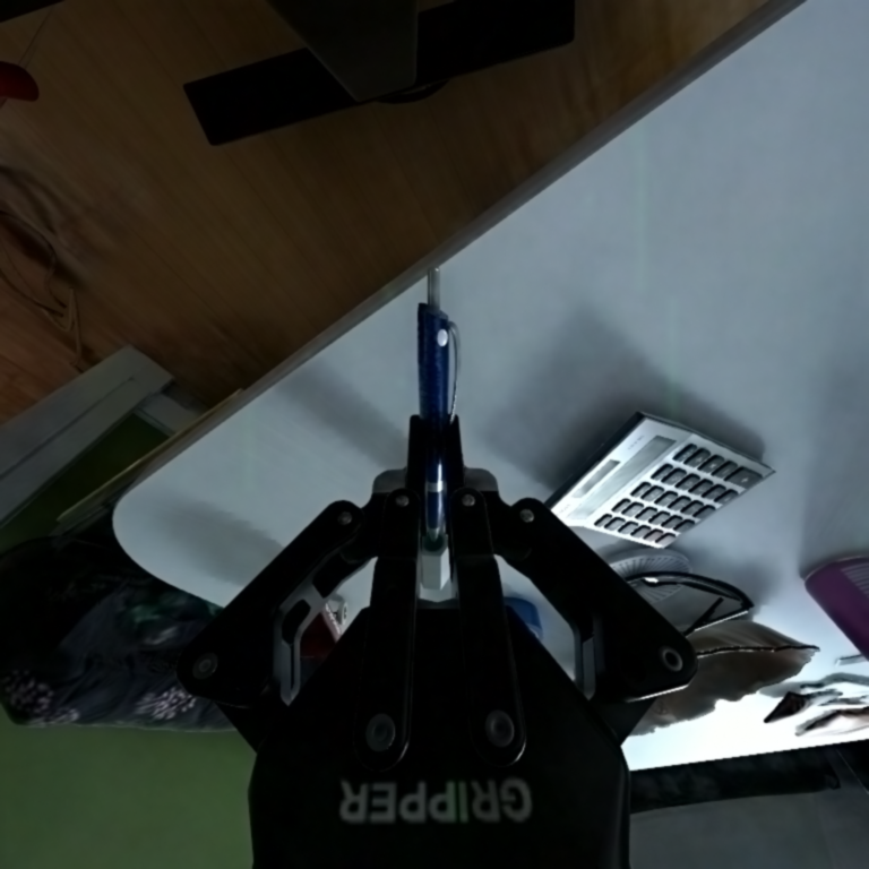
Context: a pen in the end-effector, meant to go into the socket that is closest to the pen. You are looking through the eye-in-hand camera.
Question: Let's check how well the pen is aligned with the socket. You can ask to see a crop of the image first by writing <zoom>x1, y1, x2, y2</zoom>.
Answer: <zoom>400, 460, 520, 580</zoom>
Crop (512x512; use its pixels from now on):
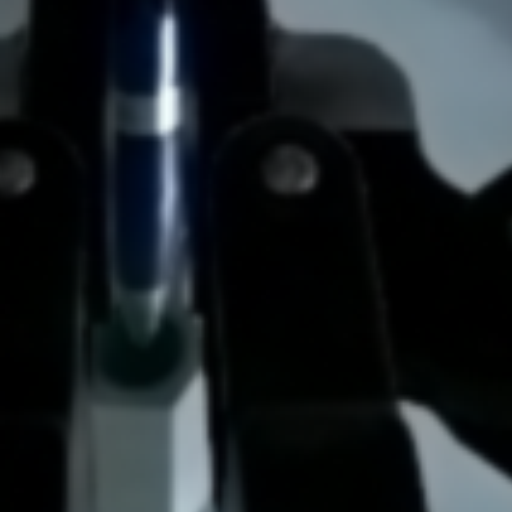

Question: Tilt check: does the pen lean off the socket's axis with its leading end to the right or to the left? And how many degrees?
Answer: 0°

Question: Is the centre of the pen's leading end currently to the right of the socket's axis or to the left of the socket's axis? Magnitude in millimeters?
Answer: right, 0.7 mm

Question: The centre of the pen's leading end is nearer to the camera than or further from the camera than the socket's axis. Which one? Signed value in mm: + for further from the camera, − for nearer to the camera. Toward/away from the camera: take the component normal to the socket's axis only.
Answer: -0.6

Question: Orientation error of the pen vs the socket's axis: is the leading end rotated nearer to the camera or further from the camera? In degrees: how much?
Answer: 0°
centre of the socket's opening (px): [137, 346]
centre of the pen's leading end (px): [142, 338]
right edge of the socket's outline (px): [182, 345]
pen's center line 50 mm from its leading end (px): [141, 68]
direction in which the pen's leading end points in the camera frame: [0.00, 0.78, 0.62]
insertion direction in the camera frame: [0.01, 0.78, 0.62]
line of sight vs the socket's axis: 34°
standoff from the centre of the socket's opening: 2.6 mm
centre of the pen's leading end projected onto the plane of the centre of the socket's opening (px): [142, 350]
